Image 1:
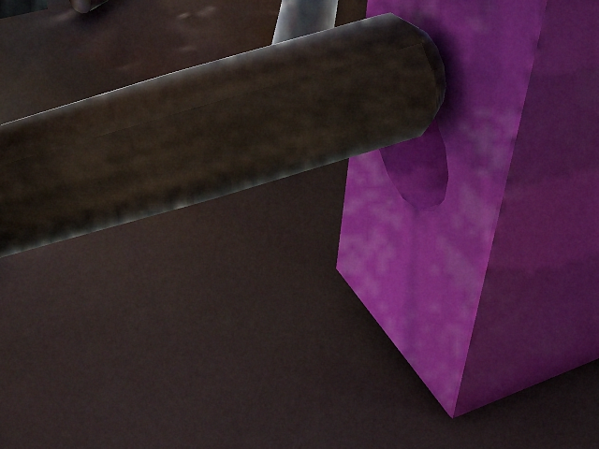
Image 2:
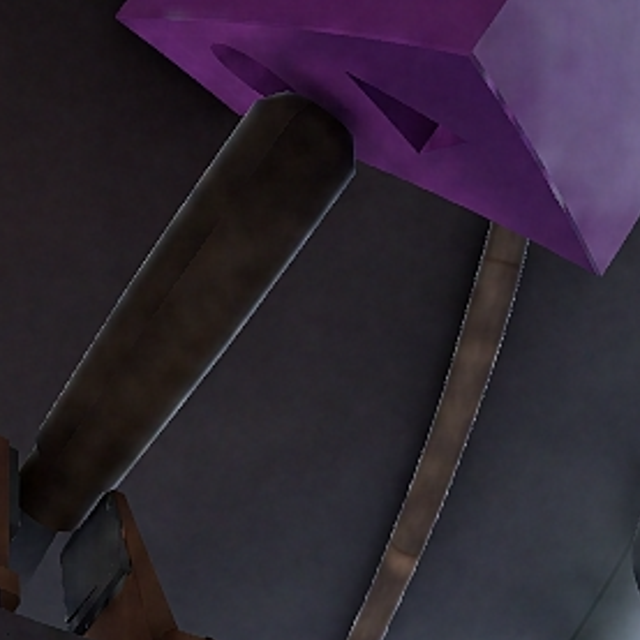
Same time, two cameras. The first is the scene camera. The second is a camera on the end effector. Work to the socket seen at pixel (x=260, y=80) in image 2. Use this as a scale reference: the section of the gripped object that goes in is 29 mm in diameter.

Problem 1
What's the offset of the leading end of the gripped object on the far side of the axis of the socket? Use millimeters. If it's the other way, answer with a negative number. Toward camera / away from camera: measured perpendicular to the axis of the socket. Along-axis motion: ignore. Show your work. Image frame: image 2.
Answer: Image 2: leading end at [319, 116], socket at [260, 80]
Image 1: leading end at [421, 69], socket at [410, 147]
Let g be the gap along the axis, d the offset away from image 2's camera, and s the offset to the right in image 2
s ≈ 17.3 mm
In image 2 it looks -1.3 mm out along the axis: 0.98 g + 0.21 d - 0.01 s = -1.3
In image 1 it looks -16.3 mm across the axis (down is positive): 0.96 d + 0.28 s = -16.3
Solving: g = 3.6 mm, d = -22.0 mm
Answer: -22.0
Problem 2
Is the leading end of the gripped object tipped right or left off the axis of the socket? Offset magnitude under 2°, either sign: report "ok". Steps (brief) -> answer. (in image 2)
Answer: Leading end at [319, 116]
50 mm back along its center line: [197, 287]
If it were straight, that would be at [195, 285]
The difference has a component of 2.8 px right
At about 4.21 px/mm, that's 2.8 / 4.21 = 0.7 mm
Its back end leans asin(0.7 / 50) = 1° that way, so its leading end points left
Answer: ok
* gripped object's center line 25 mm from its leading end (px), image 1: [325, 96]
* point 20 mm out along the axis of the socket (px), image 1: [339, 170]
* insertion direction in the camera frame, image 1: [0.88, -0.29, 0.39]
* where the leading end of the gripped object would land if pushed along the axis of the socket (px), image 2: [327, 105]
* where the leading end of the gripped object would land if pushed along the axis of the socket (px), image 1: [434, 65]
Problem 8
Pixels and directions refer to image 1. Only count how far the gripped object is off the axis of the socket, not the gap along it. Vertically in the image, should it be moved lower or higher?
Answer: Lower
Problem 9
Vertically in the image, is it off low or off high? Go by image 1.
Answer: High
